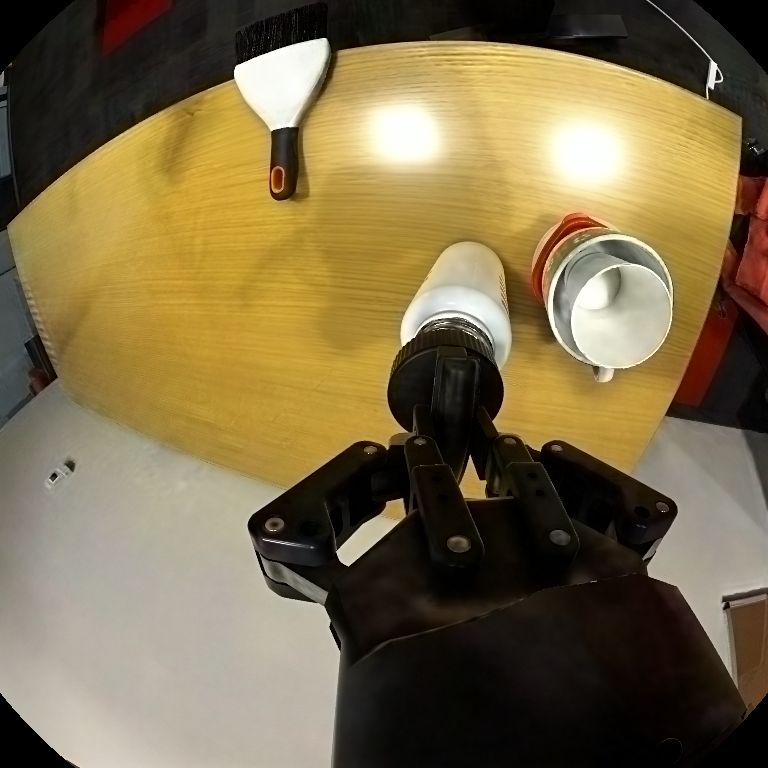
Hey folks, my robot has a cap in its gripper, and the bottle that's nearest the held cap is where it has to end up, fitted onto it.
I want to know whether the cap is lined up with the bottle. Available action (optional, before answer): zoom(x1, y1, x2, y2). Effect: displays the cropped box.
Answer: zoom(320, 250, 560, 490)
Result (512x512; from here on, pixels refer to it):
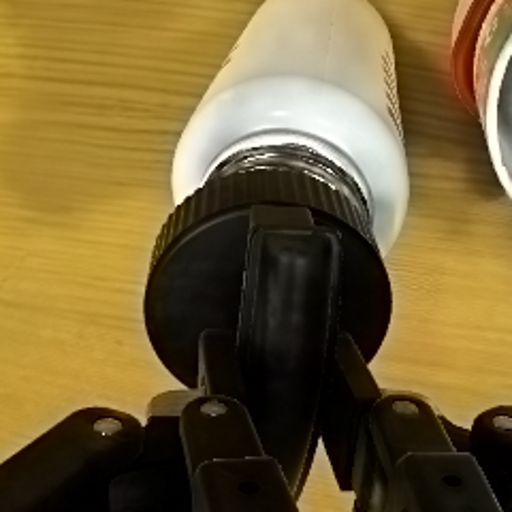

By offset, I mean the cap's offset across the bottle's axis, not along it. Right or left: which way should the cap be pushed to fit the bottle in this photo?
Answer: It should be pushed to the right.

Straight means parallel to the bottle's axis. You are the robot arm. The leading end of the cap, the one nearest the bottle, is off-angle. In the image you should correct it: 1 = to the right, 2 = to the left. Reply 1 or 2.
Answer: 1

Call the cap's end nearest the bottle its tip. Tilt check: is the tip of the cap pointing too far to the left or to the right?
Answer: left

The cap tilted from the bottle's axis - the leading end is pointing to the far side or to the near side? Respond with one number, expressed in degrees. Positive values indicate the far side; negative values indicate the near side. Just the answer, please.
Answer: +4

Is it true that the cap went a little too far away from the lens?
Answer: No

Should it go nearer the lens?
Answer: No
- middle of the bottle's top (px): [277, 244]
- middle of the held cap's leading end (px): [265, 273]
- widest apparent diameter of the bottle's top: 176 px
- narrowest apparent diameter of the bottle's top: 149 px
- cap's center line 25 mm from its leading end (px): [269, 322]
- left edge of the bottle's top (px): [191, 223]
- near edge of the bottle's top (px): [296, 166]
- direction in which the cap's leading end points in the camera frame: [0.10, -0.54, 0.84]
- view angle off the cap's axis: 32 degrees
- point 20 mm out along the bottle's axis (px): [269, 277]
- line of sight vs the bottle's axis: 31 degrees
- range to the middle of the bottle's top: 24.2 cm
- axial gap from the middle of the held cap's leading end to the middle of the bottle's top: 28.7 mm
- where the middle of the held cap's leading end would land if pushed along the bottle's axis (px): [277, 226]
